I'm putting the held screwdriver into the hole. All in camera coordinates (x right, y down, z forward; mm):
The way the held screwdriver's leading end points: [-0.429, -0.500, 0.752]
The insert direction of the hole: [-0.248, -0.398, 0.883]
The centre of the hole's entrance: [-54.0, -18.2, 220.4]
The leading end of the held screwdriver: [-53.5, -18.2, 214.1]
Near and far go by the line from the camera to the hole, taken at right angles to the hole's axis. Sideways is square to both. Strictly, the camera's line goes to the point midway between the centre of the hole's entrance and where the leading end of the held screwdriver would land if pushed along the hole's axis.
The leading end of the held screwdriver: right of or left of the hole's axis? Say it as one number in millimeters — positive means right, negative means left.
-1

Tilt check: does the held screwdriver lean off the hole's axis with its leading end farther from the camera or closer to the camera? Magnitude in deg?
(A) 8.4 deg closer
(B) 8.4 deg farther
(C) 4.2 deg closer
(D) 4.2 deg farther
A

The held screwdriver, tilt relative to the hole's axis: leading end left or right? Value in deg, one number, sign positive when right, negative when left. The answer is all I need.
-11.3

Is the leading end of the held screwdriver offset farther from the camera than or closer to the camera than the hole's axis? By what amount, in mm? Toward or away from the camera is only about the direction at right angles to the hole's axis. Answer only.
Closer, 3 mm
